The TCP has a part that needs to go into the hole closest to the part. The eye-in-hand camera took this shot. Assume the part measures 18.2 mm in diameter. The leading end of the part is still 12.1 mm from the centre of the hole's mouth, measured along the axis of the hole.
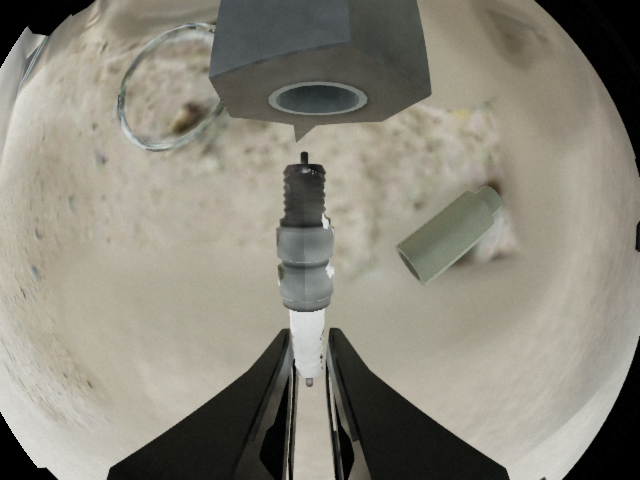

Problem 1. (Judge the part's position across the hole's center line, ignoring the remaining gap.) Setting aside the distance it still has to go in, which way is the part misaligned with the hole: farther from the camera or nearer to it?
Farther
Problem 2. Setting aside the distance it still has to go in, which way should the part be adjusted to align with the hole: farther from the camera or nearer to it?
Nearer
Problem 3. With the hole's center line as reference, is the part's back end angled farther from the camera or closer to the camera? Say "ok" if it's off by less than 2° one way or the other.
ok
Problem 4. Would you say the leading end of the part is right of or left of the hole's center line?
Left
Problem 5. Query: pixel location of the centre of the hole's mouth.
(317, 101)
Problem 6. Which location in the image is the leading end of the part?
(304, 151)
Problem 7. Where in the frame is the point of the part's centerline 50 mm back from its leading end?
(306, 304)
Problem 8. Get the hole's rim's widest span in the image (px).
84 px
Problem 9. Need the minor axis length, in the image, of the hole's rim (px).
28 px
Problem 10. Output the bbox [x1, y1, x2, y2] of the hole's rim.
[275, 85, 359, 113]
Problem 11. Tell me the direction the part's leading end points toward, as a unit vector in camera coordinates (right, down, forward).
[0.00, -0.98, -0.20]
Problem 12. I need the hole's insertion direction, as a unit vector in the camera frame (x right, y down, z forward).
[-0.01, -0.98, -0.20]
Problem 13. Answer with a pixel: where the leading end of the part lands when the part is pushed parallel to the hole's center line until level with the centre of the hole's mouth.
(304, 113)
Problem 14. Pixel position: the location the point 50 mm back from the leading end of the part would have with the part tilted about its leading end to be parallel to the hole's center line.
(306, 304)
